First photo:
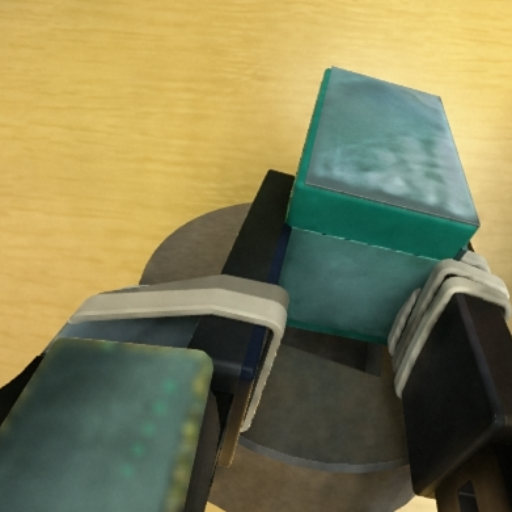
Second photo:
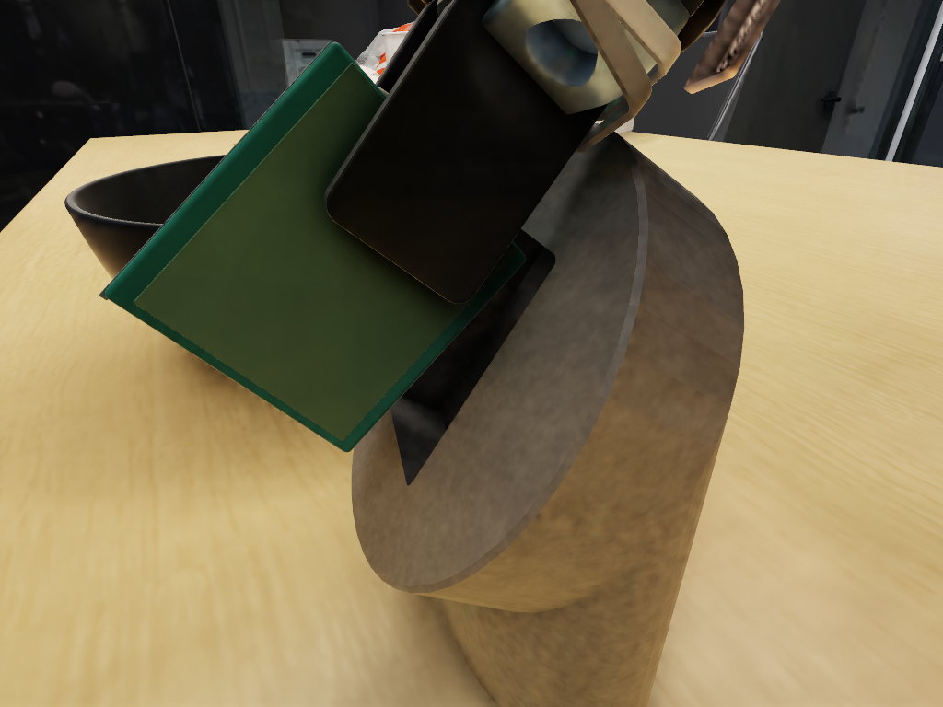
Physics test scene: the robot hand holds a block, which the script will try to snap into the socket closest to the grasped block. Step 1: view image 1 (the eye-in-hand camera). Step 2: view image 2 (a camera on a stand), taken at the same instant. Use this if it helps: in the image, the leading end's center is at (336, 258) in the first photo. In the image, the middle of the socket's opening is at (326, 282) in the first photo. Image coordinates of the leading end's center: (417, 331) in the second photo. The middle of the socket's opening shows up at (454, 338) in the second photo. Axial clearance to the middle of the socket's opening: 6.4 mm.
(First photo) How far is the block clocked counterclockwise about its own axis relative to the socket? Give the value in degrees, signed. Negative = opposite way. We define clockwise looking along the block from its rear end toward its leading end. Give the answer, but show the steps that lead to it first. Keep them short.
Across its leading end, its midline runs from (283, 246) to (388, 269)
Matched to the socket, that would run from (285, 240) to (388, 276)
So it's rolled about 9° counterclockwise
Answer: 9
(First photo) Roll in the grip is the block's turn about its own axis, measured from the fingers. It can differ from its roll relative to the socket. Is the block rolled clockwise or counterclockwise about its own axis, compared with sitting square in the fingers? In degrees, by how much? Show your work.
Across its leading end, its midline runs from (283, 246) to (388, 269)
Square in the fingers, that would run from (283, 246) to (388, 270)
So it's rolled about 1° counterclockwise
Answer: 1° counterclockwise
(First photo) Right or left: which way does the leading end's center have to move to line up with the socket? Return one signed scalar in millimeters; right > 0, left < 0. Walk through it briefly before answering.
Leading end at (336, 258), socket at (326, 282)
Gap along the axis ≈ 6.4 mm
Pushed straight in, it lands at (329, 279)
Its miss has a component of 1.7 px right
Scale that way ≈ 4.06 px/mm
Offset = 1.7 / 4.06 = 0.4 mm
Answer: -0.4
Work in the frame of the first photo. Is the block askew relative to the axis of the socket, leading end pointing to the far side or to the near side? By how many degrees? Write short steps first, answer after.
If it were straight, the block would be seen about 56° from end-on
It's seen about 40° from end-on
Its rear end leans 56 - 40 = 16° to the near side, so its leading end points to the far side
Answer: 16° to the far side
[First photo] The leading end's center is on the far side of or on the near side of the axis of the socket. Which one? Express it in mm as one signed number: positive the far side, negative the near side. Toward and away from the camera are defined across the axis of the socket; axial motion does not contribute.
1.8
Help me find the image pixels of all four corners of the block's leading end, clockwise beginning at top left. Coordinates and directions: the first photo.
(296, 192), (386, 213), (391, 349), (263, 324)
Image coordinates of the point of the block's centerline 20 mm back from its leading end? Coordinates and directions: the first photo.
(360, 199)
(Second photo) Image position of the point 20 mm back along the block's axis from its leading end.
(324, 250)
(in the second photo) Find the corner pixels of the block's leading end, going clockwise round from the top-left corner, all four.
(469, 234), (532, 258), (349, 457), (329, 387)
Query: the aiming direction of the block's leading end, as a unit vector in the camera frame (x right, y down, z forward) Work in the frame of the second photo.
[0.65, 0.59, 0.48]
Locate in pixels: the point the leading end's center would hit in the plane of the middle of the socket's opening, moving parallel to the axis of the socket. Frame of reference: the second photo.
(448, 345)
